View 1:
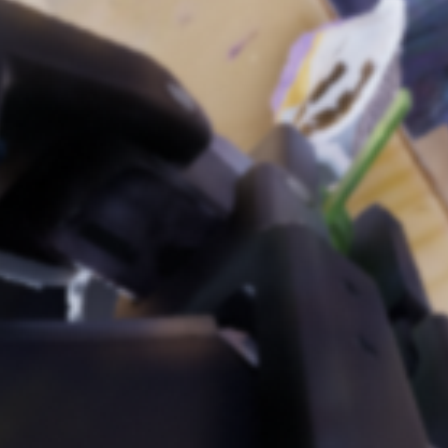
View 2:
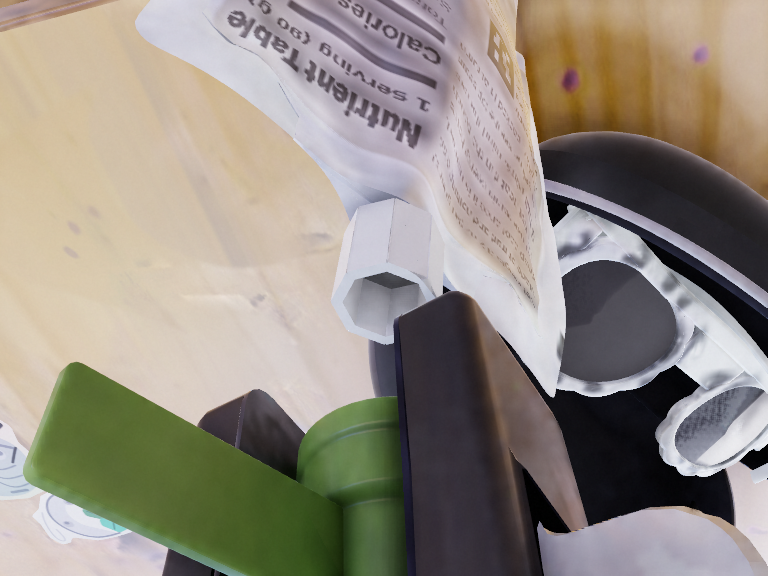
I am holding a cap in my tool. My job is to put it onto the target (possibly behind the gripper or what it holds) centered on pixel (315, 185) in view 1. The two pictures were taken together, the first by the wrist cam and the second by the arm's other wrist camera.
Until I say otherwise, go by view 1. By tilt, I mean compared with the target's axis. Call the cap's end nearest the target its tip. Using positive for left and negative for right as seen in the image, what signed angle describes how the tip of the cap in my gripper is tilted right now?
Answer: 2°
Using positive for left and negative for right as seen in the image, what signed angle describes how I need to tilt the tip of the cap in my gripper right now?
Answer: -2°
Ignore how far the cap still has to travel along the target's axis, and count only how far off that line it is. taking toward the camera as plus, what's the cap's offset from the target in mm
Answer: -2.6 mm
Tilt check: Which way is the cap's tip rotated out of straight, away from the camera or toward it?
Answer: The tip is rotated 4° toward the camera.
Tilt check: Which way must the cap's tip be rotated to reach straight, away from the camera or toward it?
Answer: The tip must be rotated 4° away from the camera.
